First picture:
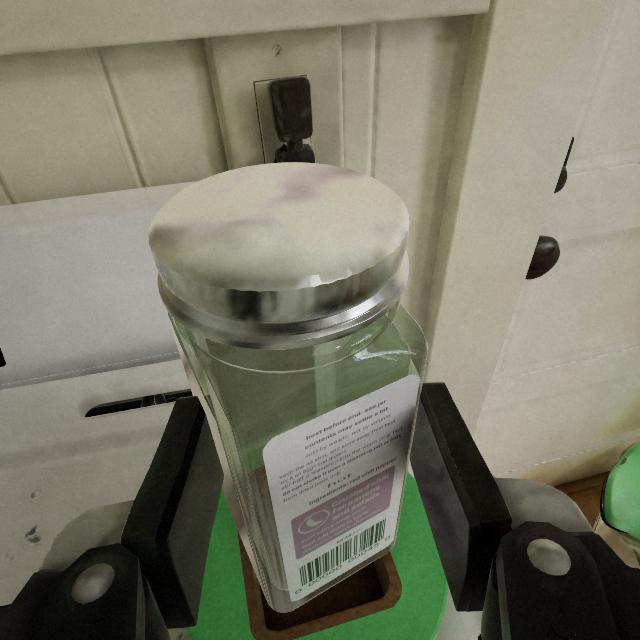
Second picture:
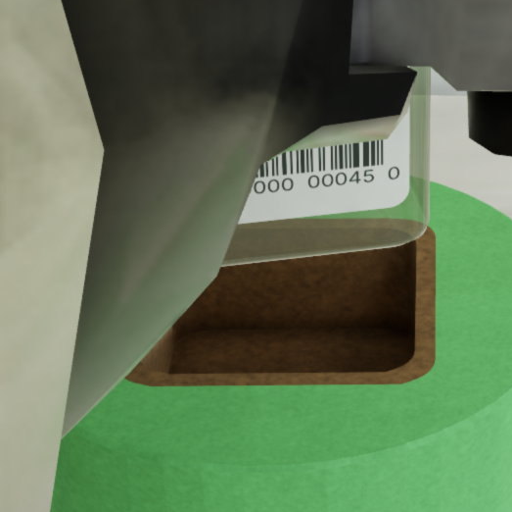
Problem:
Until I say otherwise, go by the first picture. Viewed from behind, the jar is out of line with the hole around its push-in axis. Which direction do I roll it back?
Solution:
Clockwise
